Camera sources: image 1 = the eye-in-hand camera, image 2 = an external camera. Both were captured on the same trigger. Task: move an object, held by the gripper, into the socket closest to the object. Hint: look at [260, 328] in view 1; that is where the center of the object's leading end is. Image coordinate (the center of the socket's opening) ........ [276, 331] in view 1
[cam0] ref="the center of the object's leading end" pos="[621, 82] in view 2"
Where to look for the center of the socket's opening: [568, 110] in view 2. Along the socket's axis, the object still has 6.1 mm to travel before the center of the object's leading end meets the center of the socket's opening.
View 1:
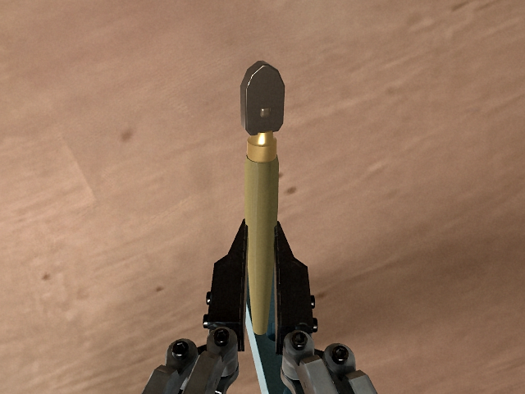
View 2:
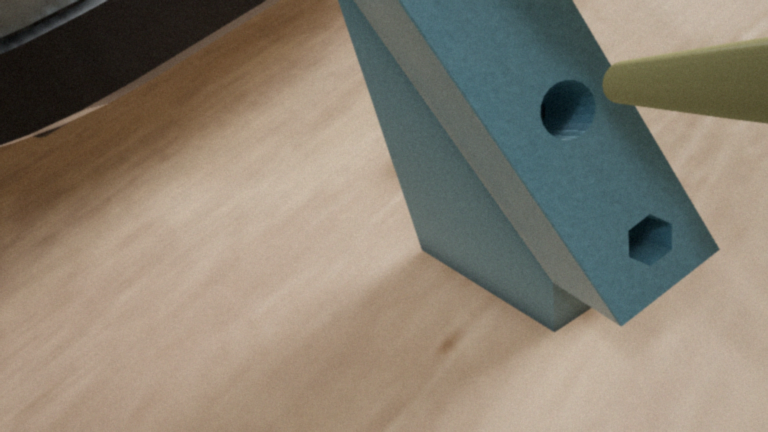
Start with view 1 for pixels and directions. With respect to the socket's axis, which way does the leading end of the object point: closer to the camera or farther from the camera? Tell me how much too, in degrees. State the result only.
Closer, 4 degrees
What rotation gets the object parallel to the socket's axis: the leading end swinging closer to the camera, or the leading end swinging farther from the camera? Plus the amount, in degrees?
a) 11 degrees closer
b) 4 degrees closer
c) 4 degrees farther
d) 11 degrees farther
c
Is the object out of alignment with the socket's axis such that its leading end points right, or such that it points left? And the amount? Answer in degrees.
Left, 1 degree
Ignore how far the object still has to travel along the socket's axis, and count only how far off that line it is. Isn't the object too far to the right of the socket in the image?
No
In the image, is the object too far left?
Yes
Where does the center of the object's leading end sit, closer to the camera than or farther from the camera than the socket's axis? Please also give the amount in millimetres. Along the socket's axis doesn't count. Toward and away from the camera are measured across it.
Closer, 2 mm
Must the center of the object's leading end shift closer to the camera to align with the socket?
No
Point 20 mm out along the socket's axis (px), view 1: [277, 311]
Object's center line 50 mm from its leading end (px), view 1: [260, 266]
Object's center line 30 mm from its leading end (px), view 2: [741, 80]
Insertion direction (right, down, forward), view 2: [-0.14, -0.18, 0.97]
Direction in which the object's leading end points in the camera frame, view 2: [-0.16, -0.25, 0.96]
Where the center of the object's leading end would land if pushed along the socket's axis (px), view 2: [604, 84]
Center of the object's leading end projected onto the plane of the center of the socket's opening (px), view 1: [260, 334]
